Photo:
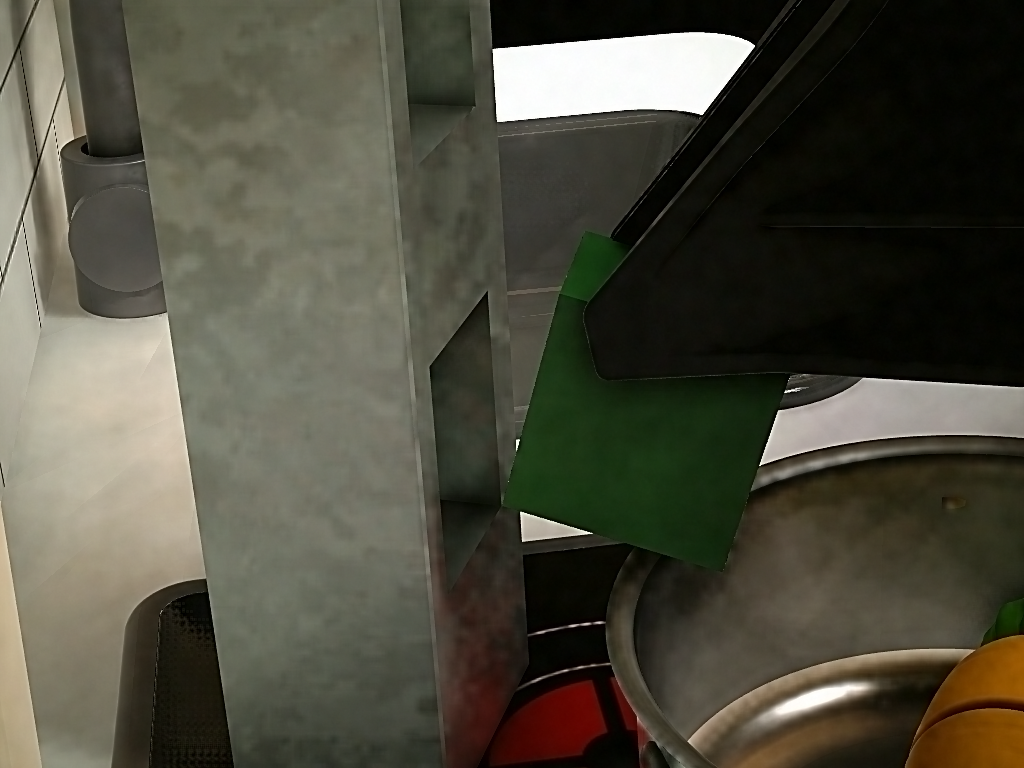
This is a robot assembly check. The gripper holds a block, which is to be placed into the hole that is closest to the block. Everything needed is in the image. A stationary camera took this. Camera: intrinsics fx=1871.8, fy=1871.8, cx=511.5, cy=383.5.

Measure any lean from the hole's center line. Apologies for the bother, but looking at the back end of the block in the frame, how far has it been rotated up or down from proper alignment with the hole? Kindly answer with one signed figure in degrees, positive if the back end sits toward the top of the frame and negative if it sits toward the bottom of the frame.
-12°

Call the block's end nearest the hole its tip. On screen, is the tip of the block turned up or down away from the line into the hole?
up

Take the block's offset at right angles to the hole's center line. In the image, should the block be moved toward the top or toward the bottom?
Bottom

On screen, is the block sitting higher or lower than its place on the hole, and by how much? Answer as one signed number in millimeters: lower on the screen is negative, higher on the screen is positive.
+13.5 mm

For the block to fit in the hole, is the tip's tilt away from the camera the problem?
No

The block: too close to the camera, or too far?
Too close

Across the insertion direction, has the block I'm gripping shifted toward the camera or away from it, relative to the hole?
It has shifted toward the camera.
